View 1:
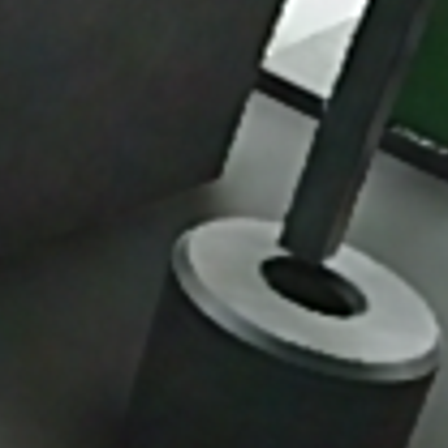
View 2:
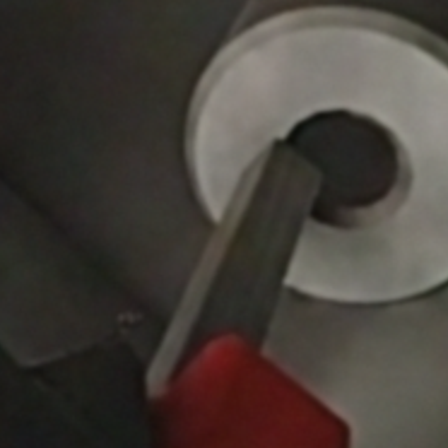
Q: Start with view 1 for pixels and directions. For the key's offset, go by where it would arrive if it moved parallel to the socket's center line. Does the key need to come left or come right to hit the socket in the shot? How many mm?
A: Right, 3 mm
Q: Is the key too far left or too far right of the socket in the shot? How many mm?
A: Left, 3 mm
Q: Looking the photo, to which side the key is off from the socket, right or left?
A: Left
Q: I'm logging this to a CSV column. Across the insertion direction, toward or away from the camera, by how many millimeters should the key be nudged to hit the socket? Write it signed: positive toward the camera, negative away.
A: 7
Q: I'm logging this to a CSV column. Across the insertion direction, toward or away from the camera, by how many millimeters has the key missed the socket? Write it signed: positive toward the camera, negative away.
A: -7
